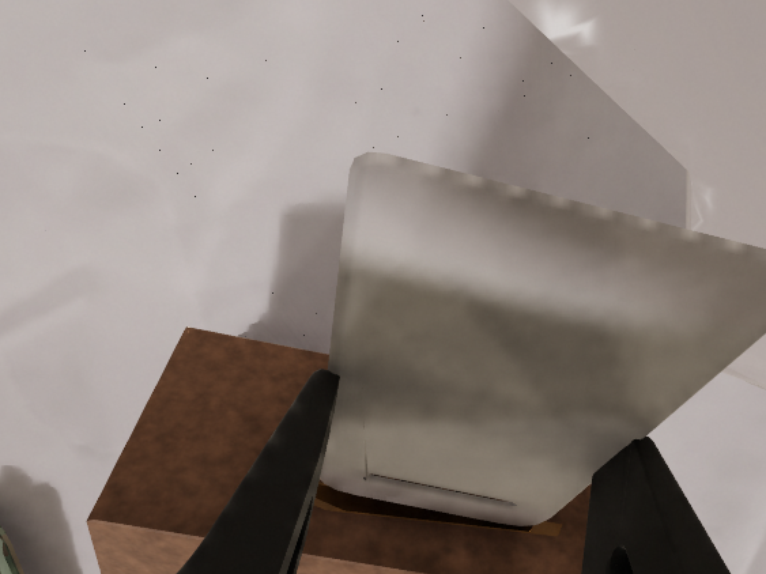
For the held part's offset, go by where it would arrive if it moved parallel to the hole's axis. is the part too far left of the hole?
no

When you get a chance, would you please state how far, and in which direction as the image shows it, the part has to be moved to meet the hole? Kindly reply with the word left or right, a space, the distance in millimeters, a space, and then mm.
left 1.5 mm

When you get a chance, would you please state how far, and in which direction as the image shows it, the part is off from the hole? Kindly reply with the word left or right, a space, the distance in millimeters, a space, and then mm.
right 1.5 mm

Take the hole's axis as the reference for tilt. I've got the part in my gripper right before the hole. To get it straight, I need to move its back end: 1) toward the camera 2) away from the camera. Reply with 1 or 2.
2

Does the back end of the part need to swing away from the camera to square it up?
Yes

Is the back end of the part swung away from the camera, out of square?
No
